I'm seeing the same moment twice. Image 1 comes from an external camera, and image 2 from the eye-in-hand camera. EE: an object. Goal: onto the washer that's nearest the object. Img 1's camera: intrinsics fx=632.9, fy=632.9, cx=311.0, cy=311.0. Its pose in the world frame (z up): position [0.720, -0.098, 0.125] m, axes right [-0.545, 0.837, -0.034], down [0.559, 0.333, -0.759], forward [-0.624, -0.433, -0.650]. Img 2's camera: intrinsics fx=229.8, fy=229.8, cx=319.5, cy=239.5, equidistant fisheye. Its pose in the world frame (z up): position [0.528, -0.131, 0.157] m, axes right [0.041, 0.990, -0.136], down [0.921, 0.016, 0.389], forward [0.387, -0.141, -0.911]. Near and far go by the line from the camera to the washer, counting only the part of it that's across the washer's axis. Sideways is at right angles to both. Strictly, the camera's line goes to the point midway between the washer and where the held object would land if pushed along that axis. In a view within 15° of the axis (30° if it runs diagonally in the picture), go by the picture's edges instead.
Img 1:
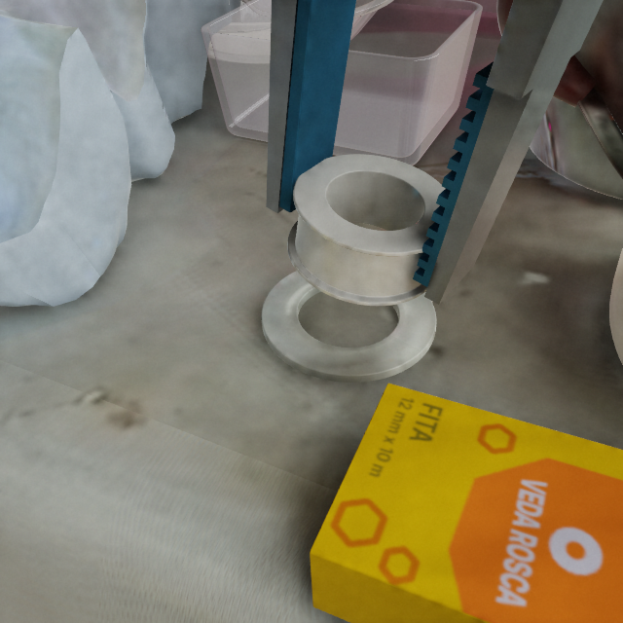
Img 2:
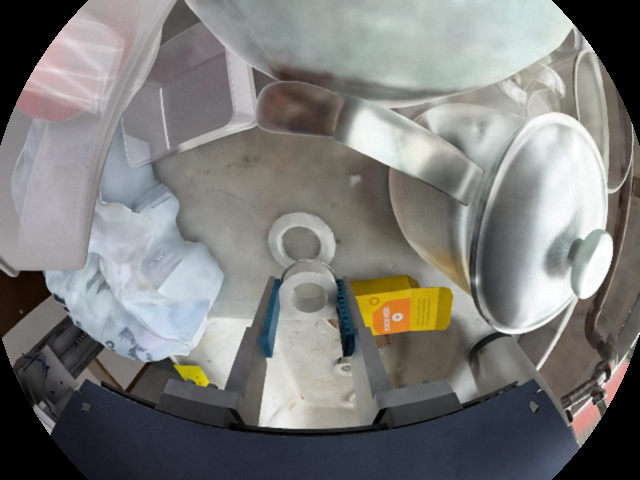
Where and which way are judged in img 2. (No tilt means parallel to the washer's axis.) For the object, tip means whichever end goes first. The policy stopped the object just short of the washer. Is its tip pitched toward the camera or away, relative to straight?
Its tip is pitched away from the camera.
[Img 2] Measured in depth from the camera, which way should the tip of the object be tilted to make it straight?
Toward the camera
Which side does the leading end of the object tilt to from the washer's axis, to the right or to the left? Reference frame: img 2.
Left
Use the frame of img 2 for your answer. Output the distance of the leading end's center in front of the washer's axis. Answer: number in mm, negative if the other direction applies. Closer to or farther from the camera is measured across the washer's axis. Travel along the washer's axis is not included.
-7
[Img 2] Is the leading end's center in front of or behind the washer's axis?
Behind
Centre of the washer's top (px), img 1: (348, 311)
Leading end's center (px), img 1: (363, 252)
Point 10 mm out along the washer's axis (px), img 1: (348, 284)
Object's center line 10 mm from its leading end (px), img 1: (371, 218)
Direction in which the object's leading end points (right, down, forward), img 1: [-0.11, 0.70, 0.71]
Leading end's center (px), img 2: (309, 284)
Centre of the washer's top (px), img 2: (300, 244)
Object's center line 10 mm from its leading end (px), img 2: (308, 293)
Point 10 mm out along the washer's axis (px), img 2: (297, 250)
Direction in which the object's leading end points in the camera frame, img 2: [-0.03, -0.38, 0.92]
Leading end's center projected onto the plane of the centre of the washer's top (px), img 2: (316, 260)
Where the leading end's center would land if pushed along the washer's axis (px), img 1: (361, 351)
